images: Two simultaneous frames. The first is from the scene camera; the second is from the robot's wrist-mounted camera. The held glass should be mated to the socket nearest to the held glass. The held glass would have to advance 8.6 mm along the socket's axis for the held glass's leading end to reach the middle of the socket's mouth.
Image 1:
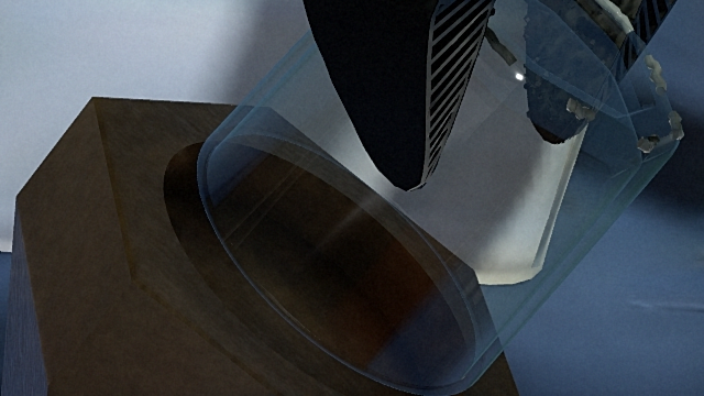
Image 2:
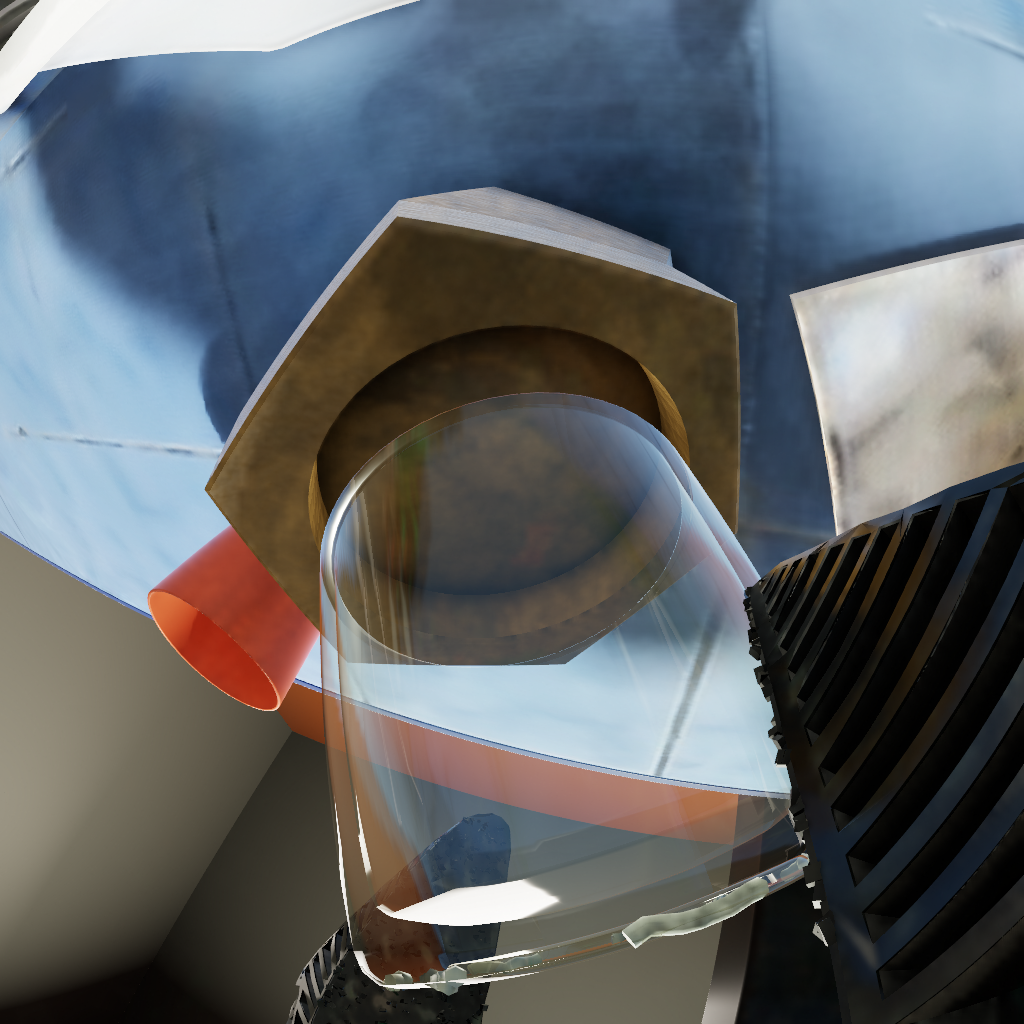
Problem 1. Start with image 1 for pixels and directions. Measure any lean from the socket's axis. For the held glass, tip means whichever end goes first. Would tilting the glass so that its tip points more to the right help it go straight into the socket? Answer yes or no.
yes
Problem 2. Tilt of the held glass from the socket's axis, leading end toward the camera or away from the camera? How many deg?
1° away
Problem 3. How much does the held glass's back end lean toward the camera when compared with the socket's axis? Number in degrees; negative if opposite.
1
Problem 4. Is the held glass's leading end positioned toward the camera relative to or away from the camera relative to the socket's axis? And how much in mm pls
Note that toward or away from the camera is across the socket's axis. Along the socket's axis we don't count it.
5.0 mm toward
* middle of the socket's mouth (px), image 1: (319, 274)
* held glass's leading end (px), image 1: (343, 258)
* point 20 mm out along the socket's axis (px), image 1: (376, 207)
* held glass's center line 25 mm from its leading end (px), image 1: (418, 175)
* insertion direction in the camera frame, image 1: [-0.58, 0.70, 0.41]
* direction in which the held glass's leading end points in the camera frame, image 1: [-0.60, 0.67, 0.43]
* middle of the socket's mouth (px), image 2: (509, 516)
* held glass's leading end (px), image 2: (516, 565)
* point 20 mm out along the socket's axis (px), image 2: (530, 590)
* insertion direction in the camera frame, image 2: [-0.19, -0.62, 0.76]
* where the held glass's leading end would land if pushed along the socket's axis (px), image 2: (508, 535)
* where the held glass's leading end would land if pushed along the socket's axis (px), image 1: (318, 287)
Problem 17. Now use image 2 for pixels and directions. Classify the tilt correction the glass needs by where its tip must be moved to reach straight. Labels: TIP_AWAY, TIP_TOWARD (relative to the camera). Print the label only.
TIP_AWAY
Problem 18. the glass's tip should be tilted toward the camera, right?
no
